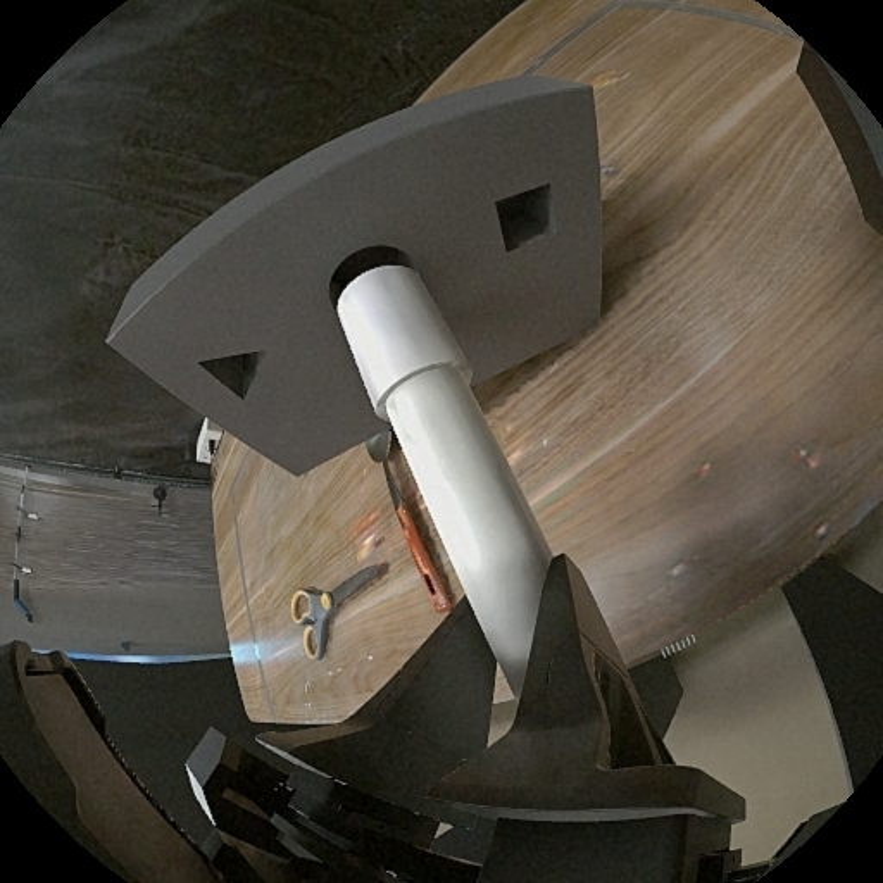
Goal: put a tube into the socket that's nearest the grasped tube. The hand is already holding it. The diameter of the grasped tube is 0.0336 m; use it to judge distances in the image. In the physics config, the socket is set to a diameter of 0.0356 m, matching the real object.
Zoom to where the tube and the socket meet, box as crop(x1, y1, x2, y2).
crop(160, 210, 610, 660)
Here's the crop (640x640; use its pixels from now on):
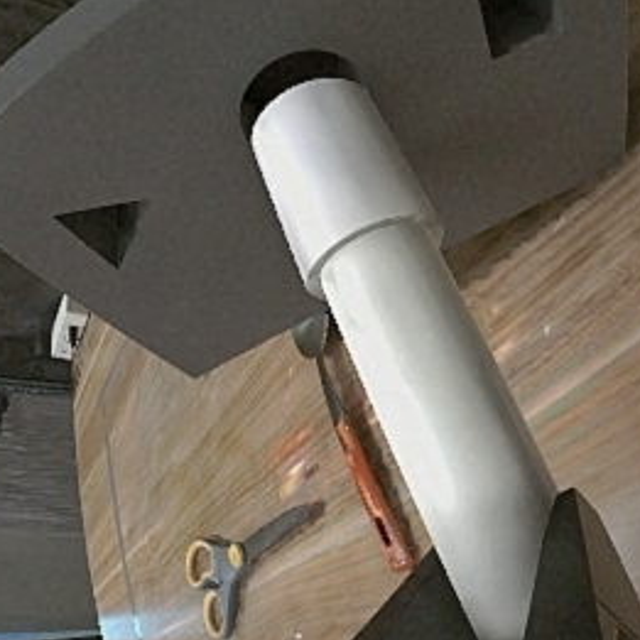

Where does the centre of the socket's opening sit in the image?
[304, 108]

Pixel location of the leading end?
[313, 126]

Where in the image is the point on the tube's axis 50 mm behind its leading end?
[387, 283]

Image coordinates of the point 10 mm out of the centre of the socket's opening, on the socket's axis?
[313, 127]

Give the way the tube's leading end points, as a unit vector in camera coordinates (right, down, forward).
[-0.40, -0.86, 0.30]

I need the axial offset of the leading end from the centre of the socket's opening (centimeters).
0.63 cm

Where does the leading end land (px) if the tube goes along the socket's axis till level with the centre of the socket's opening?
[307, 114]

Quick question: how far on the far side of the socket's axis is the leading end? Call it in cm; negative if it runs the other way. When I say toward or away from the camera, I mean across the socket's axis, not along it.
0.23

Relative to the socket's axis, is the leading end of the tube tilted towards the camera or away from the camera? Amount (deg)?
Towards, 13°

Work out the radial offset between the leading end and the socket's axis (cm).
0.23 cm
